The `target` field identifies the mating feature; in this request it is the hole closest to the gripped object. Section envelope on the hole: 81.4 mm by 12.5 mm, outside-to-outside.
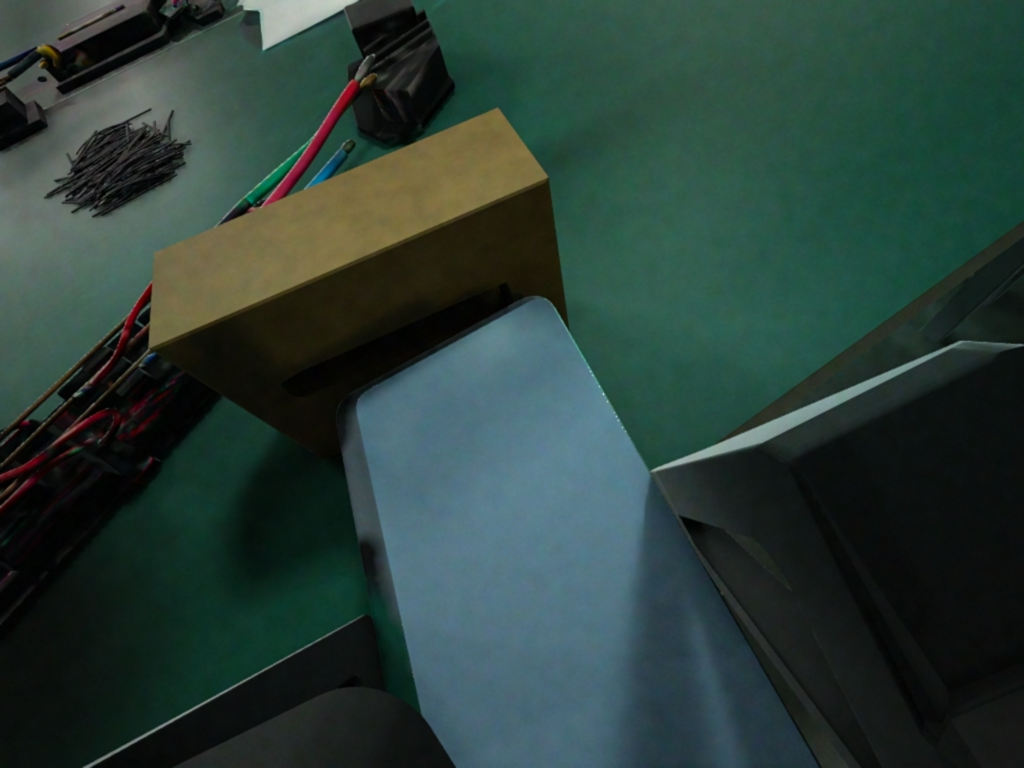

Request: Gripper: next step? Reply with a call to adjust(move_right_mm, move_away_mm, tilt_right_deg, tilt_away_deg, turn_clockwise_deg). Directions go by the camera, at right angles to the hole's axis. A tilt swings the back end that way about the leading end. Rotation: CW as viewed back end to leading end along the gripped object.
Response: adjust(-10.7, 3.0, 0, 1, 8)
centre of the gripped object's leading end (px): (438, 350)
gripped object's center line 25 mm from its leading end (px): (460, 413)
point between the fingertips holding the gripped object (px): (518, 568)
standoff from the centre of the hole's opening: 10 mm
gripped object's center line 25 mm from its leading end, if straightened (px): (461, 413)
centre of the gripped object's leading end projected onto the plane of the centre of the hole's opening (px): (429, 326)
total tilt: 1°
